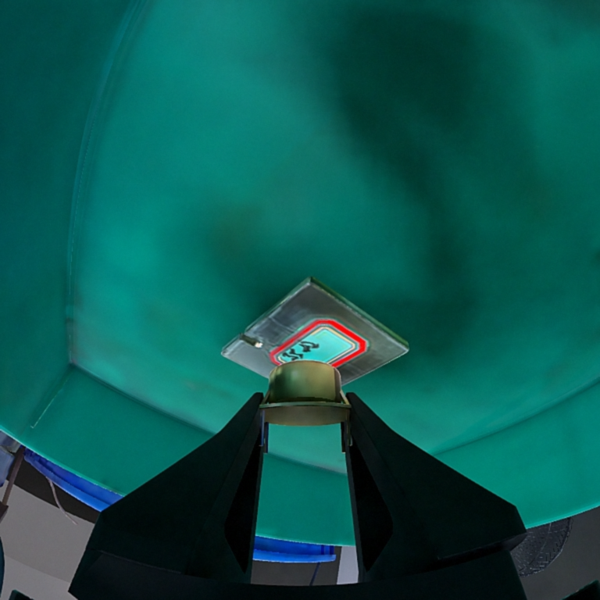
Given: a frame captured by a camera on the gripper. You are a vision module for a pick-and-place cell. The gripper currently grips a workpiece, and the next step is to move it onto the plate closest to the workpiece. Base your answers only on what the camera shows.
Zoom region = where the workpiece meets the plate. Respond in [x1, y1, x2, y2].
[150, 190, 500, 540]
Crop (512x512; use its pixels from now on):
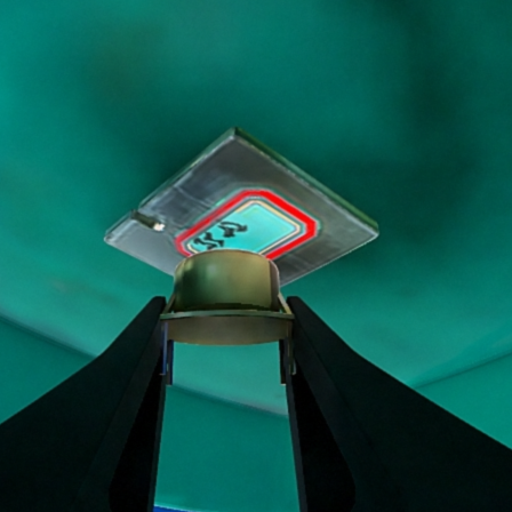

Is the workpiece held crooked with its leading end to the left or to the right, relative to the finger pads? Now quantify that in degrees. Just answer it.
0°

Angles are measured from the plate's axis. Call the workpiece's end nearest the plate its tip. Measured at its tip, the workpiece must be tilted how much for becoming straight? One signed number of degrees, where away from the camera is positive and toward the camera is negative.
+8°

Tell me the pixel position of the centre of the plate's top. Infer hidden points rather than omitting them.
[233, 241]

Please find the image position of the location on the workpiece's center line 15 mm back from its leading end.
[226, 322]

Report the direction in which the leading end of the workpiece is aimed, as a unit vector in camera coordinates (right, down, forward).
[0.00, -0.80, 0.60]

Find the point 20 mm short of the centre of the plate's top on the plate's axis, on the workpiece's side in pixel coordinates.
[224, 308]

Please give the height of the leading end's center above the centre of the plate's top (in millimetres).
8.1

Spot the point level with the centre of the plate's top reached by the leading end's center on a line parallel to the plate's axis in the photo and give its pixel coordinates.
[229, 241]

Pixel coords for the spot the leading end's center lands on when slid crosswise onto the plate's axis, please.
[230, 266]
